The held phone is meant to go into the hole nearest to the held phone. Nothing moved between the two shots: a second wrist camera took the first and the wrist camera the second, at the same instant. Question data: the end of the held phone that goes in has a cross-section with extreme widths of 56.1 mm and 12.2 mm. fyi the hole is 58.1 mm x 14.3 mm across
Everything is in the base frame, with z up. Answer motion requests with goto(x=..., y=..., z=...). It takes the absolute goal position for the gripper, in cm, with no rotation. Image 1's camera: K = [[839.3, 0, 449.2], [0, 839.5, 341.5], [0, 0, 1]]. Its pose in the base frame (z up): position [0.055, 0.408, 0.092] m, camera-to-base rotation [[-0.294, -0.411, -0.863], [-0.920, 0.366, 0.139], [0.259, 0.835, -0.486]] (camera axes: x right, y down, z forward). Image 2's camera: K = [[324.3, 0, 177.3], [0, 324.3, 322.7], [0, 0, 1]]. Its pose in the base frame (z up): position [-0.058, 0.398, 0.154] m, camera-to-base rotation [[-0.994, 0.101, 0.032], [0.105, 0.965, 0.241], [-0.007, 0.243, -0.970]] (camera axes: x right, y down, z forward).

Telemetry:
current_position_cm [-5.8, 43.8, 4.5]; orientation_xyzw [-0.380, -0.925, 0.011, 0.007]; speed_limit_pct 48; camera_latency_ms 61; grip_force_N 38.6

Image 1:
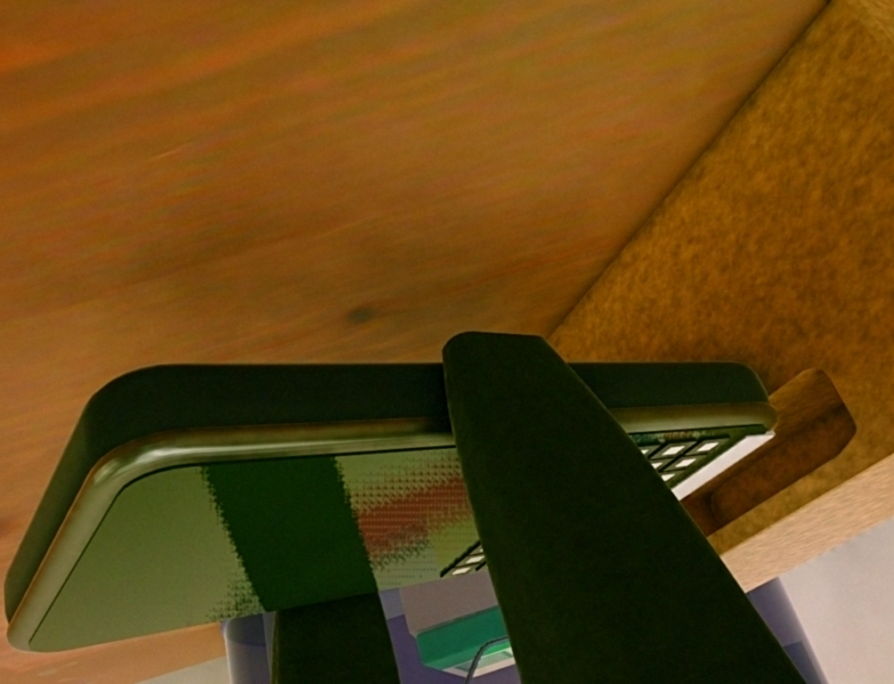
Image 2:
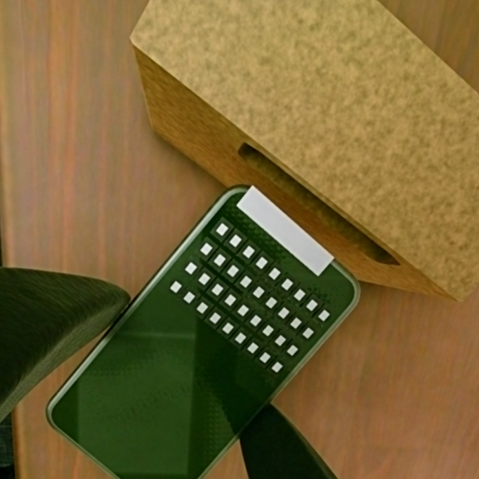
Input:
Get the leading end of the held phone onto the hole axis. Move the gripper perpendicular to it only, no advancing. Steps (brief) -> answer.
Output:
Now at [-5.8, 43.8, 4.5]
Move by [0.1, -0.1, 0.4]
x: -5.8 + 0.1 = -5.7
y: 43.8 - 0.1 = 43.7
z: 4.5 + 0.4 = 4.9
Final answer: goto(x=-5.7, y=43.7, z=4.9)
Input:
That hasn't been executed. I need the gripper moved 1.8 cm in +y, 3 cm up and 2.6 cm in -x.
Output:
goto(x=-8.4, y=45.6, z=7.5)
